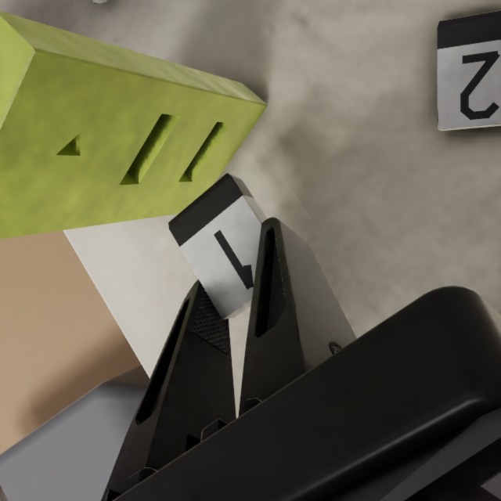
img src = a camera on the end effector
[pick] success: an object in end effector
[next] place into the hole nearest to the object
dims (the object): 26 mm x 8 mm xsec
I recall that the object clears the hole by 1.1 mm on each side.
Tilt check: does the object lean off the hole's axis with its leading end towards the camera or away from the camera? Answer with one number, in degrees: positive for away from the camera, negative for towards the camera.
2

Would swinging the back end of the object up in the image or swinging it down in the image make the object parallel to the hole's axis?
Up

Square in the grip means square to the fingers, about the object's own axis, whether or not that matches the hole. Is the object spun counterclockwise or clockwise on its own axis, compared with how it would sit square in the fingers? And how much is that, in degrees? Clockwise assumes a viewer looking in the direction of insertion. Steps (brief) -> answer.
Across its leading end, its midline runs from (172, 224) to (233, 173)
Square in the fingers, that would run from (175, 224) to (230, 172)
So it's rolled about 7° clockwise
Answer: Clockwise, 7°

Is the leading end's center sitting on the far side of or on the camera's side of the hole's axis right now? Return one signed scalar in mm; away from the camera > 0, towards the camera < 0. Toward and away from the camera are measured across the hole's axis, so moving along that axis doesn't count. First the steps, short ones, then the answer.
Leading end at (202, 199), hole at (149, 150)
Gap along the axis ≈ 25.9 mm
Pushed straight in, it lands at (147, 146)
Its miss has a component of 4.7 px towards the camera
Scale that way ≈ 1.59 px/mm
Offset = 4.7 / 1.59 = 3.0 mm
Answer: -3.0

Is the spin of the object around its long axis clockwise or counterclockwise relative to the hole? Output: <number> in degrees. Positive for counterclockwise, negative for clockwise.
-9
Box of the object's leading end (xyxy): [165, 171, 238, 225]
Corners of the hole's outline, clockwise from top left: (161, 113), (180, 116), (138, 184), (119, 185)
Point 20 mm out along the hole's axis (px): (190, 190)
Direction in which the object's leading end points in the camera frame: [-0.52, -0.82, 0.26]
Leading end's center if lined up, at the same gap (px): (203, 203)
